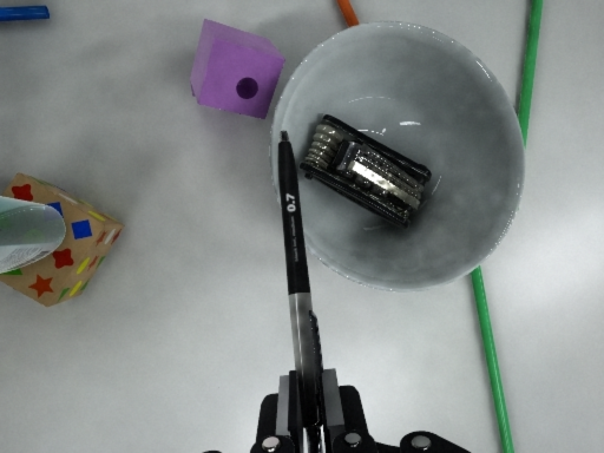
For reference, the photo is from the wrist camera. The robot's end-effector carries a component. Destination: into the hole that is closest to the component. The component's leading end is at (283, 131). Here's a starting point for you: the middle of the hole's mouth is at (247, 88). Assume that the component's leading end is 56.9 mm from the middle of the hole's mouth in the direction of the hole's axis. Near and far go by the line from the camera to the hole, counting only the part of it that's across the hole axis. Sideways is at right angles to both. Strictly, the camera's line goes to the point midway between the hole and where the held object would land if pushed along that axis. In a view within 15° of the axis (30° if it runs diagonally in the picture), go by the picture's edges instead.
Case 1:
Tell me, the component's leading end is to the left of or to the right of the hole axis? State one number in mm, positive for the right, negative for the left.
4.9
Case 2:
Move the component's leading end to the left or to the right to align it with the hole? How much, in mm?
left, 4.9 mm
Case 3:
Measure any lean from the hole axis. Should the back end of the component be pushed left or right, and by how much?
Right, 21°
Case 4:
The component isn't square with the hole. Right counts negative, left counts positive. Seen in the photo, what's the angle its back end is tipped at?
21°
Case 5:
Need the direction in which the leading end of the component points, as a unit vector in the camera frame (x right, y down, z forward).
[-0.10, -0.93, 0.34]
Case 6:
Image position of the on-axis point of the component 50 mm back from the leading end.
(293, 232)
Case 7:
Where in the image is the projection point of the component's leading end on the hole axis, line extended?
(272, 134)
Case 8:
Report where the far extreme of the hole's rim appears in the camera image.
(252, 97)
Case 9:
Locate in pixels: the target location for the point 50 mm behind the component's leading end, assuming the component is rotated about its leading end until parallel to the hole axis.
(318, 189)
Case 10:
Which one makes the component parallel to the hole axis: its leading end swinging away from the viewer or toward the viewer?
away
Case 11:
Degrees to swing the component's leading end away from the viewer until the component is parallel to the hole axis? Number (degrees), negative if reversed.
25
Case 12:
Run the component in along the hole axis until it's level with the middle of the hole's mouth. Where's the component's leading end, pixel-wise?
(256, 86)
